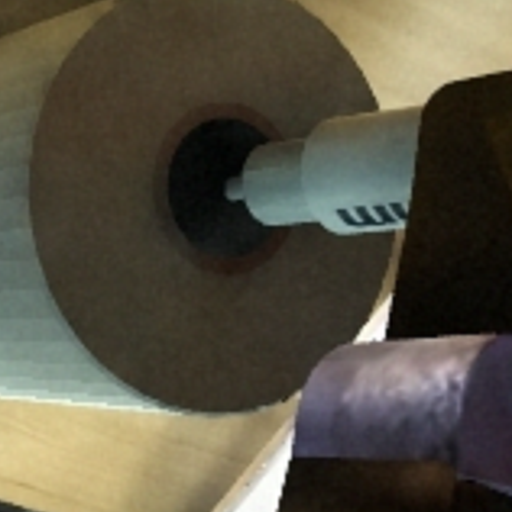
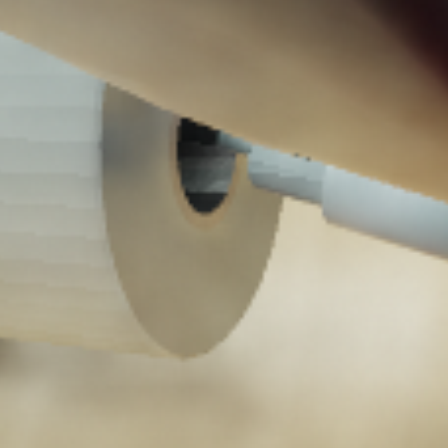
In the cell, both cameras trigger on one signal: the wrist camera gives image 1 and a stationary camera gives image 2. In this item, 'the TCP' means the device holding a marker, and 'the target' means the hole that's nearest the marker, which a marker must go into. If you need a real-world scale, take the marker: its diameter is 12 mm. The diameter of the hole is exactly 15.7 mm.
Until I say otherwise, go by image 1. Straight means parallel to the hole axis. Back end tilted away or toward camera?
away

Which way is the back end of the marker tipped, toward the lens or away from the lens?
Away from the lens

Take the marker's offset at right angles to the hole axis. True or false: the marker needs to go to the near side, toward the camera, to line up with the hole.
False

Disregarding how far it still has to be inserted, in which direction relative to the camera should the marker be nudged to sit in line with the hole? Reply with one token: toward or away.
away
